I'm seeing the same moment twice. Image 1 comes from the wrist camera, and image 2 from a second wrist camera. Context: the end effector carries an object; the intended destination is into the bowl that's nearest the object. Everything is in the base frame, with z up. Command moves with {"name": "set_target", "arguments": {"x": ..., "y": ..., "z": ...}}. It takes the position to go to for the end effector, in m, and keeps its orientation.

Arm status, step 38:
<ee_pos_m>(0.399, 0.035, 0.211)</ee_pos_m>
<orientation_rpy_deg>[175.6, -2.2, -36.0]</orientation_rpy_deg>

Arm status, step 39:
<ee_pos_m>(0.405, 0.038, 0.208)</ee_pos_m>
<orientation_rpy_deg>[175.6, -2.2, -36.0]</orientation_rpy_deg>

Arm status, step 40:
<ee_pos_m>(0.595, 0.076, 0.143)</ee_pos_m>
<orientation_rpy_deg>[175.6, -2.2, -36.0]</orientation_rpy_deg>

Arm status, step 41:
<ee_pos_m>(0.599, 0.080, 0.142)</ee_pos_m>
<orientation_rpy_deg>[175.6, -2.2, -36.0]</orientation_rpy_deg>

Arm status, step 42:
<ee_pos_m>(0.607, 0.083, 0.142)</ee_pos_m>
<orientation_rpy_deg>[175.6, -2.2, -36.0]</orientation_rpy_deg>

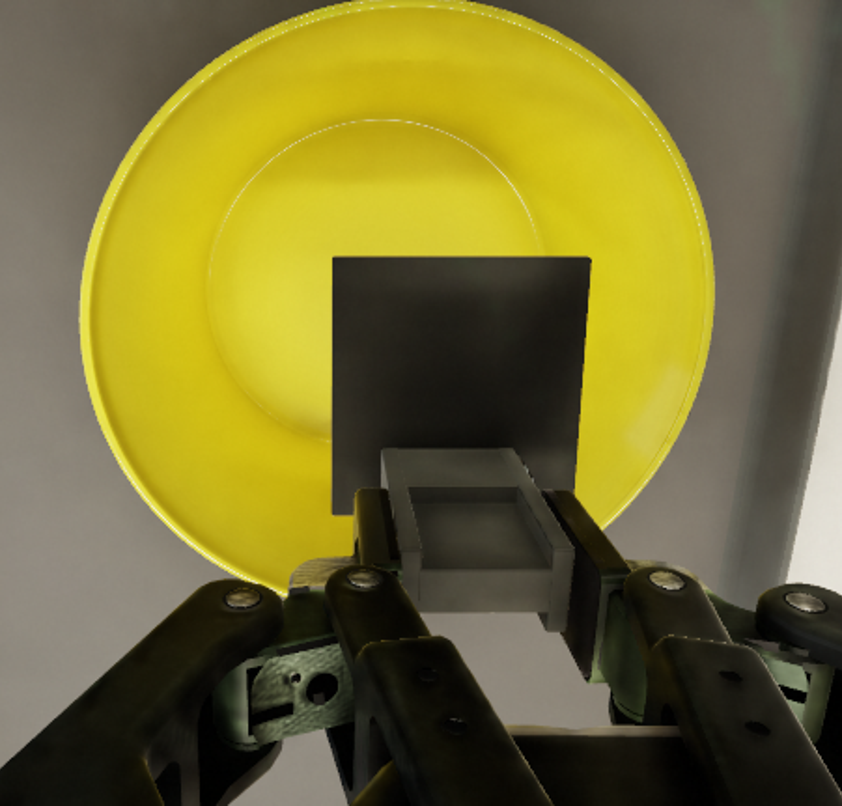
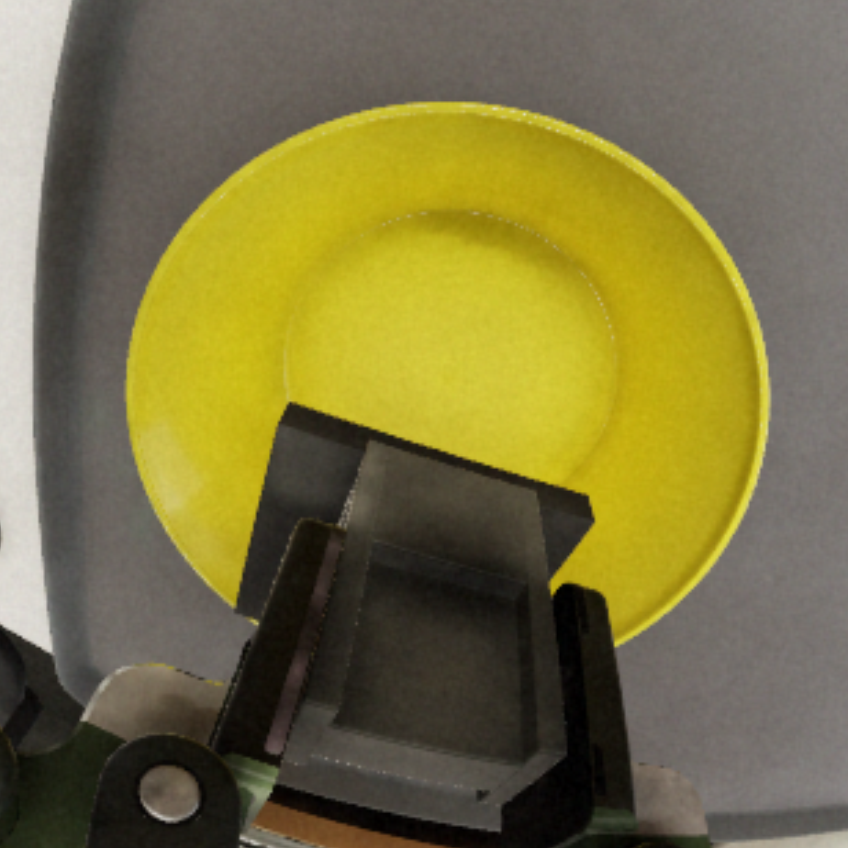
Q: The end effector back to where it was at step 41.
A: {"name": "set_target", "arguments": {"x": 0.599, "y": 0.080, "z": 0.142}}

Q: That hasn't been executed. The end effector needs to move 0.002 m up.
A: {"name": "set_target", "arguments": {"x": 0.607, "y": 0.083, "z": 0.144}}

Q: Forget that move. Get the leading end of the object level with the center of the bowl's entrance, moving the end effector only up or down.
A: {"name": "set_target", "arguments": {"x": 0.607, "y": 0.083, "z": 0.105}}
